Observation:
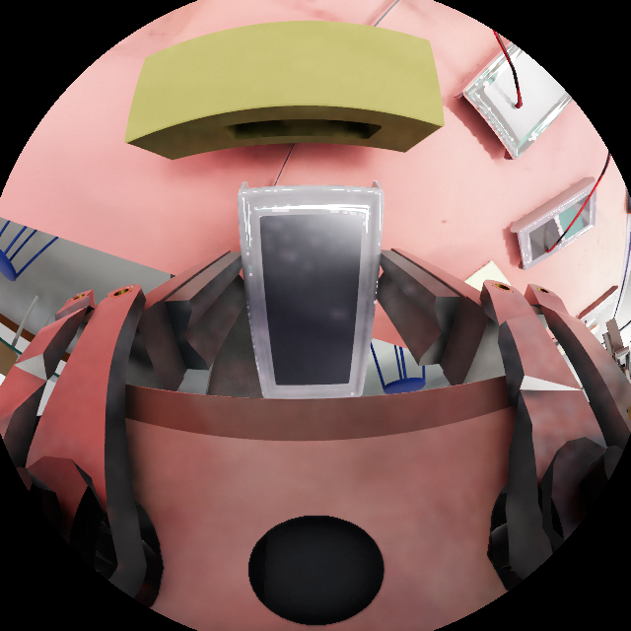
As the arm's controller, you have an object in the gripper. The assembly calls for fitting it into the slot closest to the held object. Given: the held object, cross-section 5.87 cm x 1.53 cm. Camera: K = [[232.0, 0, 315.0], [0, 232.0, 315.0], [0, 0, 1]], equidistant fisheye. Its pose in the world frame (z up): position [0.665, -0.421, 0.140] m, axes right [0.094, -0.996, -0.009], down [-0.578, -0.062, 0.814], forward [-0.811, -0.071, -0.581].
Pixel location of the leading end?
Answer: (310, 177)
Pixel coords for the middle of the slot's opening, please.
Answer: (300, 128)
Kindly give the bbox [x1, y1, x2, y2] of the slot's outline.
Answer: [220, 119, 381, 139]
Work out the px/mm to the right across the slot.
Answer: 2.6
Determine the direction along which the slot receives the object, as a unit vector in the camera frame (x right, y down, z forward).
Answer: [0.02, -0.93, -0.36]
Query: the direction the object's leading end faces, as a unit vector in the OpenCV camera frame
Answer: [0.00, -0.89, -0.45]
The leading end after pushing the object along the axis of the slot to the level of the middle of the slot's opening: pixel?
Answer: (311, 135)
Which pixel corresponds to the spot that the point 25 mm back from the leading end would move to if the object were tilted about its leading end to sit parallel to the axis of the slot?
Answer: (309, 236)
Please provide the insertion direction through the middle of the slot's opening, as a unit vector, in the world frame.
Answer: [0.83, 0.07, -0.55]
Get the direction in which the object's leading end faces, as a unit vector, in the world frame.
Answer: [0.88, 0.09, -0.46]
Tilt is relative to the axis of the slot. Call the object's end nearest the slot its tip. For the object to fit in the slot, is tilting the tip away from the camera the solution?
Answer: Yes
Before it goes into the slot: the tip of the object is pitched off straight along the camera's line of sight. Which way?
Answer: Toward the lens
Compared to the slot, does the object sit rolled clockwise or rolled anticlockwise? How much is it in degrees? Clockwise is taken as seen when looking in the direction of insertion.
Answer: Clockwise, 1 degree
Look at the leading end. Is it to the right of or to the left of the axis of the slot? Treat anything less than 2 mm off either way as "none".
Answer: Right
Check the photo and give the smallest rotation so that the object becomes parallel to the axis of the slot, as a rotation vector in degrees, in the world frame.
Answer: [-1, 6, -1]
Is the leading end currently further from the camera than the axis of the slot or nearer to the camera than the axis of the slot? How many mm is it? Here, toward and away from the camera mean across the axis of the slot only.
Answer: Further, 8 mm
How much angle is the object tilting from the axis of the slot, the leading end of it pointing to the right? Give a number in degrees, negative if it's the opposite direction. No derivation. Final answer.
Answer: -1
